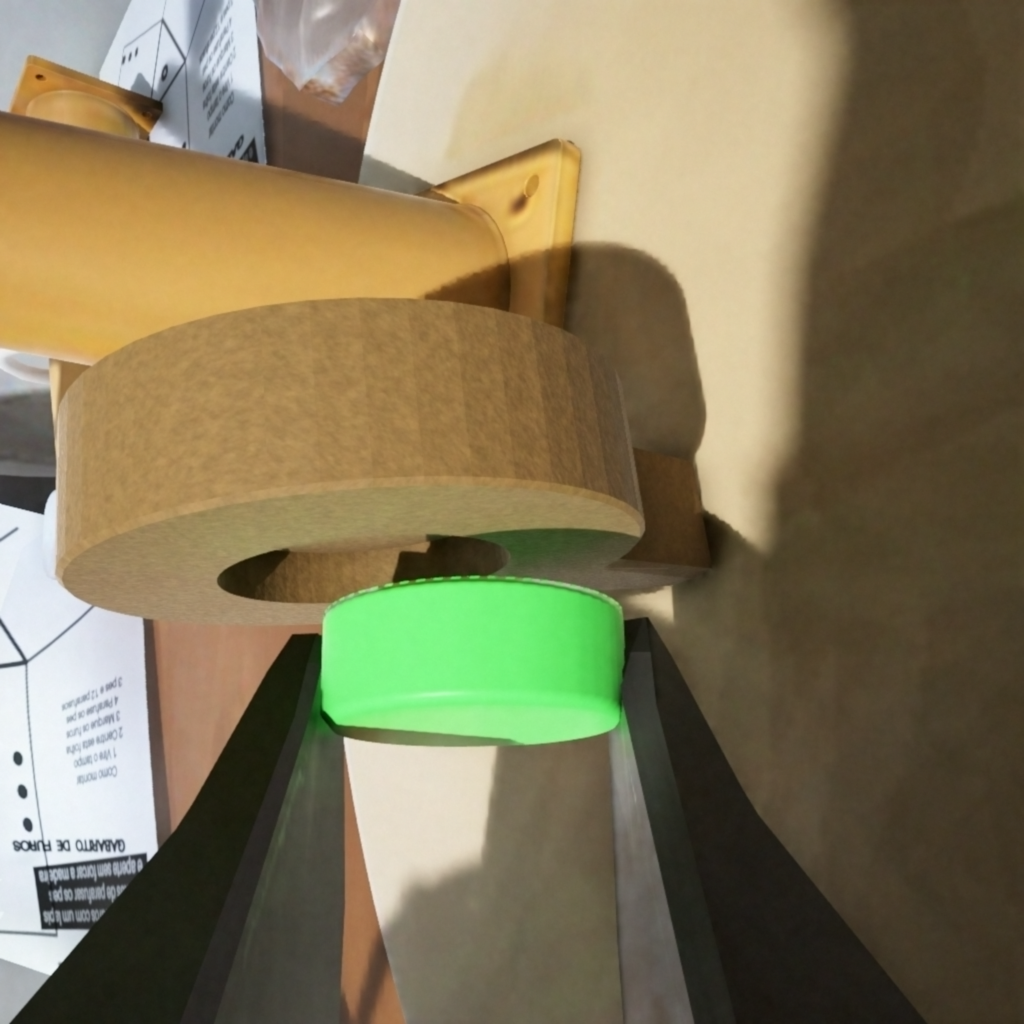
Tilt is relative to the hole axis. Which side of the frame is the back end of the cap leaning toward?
Left
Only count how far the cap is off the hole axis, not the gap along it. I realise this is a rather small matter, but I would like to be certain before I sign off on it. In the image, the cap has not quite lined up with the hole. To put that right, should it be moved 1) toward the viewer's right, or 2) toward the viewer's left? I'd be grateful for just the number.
2
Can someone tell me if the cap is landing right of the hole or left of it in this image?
It's landing right of it.
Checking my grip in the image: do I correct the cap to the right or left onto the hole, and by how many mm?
Left, 11.7 mm
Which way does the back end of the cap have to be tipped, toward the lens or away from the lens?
Away from the lens
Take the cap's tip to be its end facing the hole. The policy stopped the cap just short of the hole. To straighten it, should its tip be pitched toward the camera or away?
Its tip should be pitched toward the camera.
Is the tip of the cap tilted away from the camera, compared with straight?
Yes
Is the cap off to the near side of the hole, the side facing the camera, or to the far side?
near
